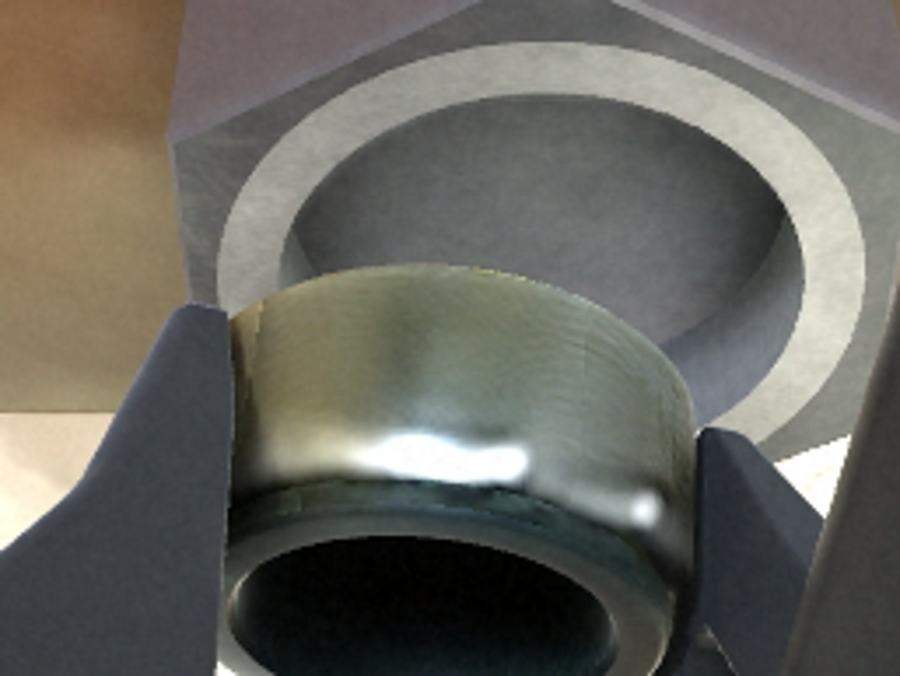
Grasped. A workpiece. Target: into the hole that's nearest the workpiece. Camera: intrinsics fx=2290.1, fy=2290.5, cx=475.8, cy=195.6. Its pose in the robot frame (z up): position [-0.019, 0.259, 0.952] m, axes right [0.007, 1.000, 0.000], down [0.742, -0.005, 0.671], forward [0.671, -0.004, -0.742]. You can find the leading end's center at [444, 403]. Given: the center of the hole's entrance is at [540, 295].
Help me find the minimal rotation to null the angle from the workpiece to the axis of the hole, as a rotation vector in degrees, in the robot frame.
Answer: [-4, -10, 0]

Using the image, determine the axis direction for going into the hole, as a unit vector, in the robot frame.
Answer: [0.00, 0.00, -1.00]

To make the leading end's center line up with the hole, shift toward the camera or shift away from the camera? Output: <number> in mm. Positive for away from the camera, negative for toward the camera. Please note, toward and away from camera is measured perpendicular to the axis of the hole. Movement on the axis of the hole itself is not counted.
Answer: -3.5

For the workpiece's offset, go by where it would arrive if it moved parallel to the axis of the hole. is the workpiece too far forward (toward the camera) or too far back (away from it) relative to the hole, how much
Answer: too far back, 3.5 mm

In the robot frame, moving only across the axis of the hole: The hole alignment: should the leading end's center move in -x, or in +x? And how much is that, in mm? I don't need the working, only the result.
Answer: -x, 3.5 mm

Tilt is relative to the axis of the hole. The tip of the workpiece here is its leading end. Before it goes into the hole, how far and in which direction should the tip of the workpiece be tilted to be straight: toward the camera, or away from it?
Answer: 10° away from the camera

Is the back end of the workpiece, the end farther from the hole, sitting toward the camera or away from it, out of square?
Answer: Away from it

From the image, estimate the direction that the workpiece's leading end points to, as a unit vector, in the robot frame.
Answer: [-0.18, 0.07, -0.98]

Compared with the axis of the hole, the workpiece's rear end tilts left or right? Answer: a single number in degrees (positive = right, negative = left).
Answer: -4

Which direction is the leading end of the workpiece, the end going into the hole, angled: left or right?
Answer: right

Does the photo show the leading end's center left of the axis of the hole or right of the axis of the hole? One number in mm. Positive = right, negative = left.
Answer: -6.9

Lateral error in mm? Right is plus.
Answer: -6.9 mm

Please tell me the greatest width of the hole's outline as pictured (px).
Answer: 526 px

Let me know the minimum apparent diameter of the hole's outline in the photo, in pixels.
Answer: 376 px

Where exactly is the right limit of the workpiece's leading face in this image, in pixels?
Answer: [695, 417]

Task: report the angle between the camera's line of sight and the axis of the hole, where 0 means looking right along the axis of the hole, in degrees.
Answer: 45°

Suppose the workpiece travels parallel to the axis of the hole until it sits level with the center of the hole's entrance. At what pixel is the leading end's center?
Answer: [445, 330]
